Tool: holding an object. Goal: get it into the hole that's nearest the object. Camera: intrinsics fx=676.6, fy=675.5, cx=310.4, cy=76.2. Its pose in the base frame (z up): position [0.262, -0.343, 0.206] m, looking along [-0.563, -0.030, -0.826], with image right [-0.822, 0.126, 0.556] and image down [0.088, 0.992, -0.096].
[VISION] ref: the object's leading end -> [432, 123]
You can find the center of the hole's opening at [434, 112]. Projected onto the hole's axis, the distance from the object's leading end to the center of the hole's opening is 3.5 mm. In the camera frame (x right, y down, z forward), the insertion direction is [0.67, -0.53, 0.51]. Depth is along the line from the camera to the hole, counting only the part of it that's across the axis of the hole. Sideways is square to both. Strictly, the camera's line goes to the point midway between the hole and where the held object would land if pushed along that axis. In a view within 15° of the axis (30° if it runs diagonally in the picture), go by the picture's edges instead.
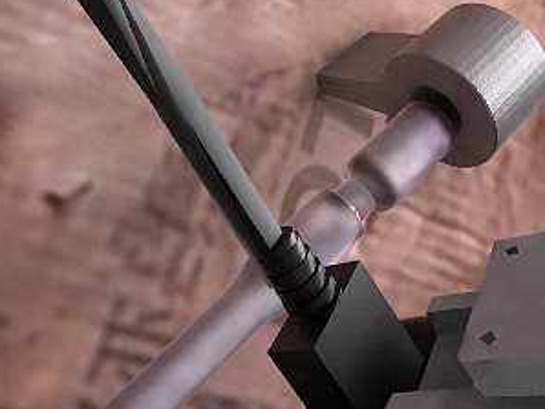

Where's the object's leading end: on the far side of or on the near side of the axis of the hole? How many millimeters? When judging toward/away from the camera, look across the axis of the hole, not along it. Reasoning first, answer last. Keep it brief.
Leading end at [432, 123], hole at [434, 112]
Gap along the axis ≈ 3.5 mm
Pushed straight in, it lands at [439, 116]
Its miss has a component of 0.4 px to the near side
Scale that way ≈ 2.03 px/mm
Offset = 0.4 / 2.03 = 0.2 mm
Answer: 0.2 mm to the near side
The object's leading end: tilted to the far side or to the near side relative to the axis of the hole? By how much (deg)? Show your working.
If it were straight, the object would be seen about 54° from end-on
It's seen about 59° from end-on
Its back end leans 59 - 54 = 5° to the far side, so its leading end points to the near side
Answer: 5° to the near side
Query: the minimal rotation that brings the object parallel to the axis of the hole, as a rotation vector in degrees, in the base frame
[2, -4, -2]
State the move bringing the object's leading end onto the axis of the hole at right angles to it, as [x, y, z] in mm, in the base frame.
[0.7, -1.4, -1.0]
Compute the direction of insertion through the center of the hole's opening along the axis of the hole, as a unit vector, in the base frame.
[-0.89, -0.46, 0.00]
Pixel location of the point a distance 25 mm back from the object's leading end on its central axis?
[376, 177]
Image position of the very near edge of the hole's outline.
[449, 98]
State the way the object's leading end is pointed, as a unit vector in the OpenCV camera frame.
[0.70, -0.57, 0.44]
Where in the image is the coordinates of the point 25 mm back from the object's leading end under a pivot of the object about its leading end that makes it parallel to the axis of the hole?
[379, 175]
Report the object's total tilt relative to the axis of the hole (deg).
5
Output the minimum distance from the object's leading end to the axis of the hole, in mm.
1.8
